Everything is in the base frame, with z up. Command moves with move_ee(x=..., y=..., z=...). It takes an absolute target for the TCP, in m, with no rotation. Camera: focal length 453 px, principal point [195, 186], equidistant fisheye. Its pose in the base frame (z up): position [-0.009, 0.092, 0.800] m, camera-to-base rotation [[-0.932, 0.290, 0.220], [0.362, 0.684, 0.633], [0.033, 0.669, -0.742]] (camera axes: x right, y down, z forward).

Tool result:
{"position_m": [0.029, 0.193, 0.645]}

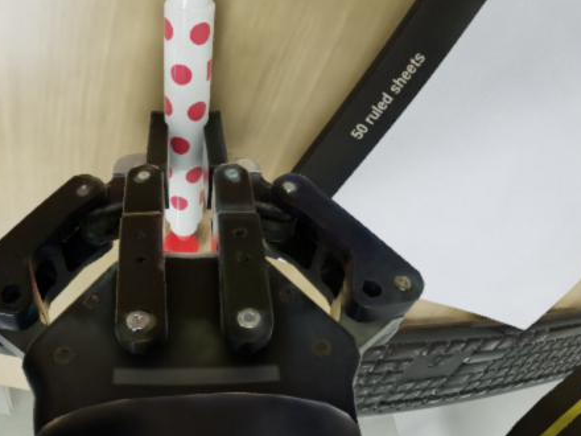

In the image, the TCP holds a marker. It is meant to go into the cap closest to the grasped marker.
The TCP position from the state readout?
[0.029, 0.193, 0.645]
